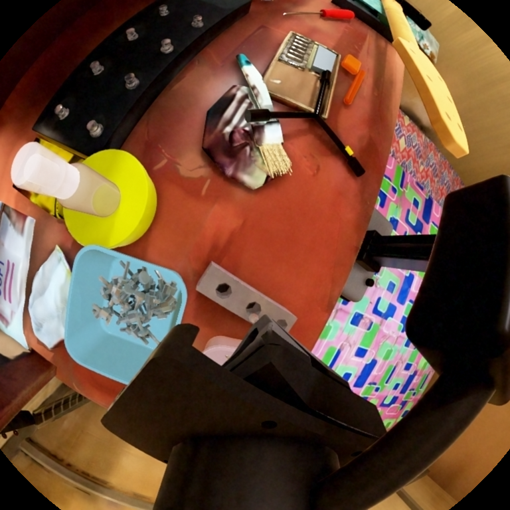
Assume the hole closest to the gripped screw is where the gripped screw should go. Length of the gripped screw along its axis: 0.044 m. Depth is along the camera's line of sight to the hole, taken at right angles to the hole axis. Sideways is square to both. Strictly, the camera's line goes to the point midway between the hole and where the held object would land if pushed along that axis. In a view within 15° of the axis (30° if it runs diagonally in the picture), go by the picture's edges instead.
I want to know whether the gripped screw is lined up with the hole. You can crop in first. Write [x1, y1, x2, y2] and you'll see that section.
[200, 250, 300, 350]
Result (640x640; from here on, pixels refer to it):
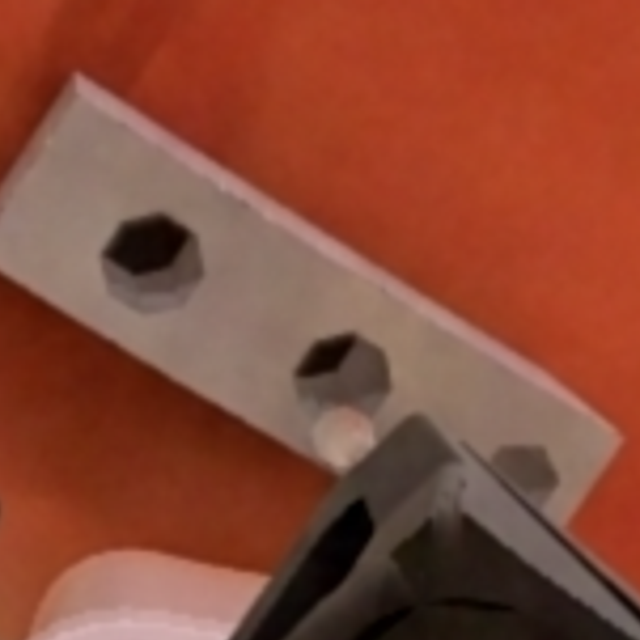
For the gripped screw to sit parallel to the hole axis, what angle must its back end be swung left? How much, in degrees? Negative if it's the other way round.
5.1
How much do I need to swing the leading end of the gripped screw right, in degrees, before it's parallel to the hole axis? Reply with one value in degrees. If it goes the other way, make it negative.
5.1
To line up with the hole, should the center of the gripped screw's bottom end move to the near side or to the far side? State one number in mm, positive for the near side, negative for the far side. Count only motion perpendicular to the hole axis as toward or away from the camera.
1
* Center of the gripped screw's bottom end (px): (340, 434)
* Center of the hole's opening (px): (342, 381)
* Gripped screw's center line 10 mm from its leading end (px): (358, 450)
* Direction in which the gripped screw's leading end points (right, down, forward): [-0.22, 0.08, 0.97]
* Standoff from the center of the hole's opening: 15 mm
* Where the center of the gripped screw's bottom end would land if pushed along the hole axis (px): (320, 401)
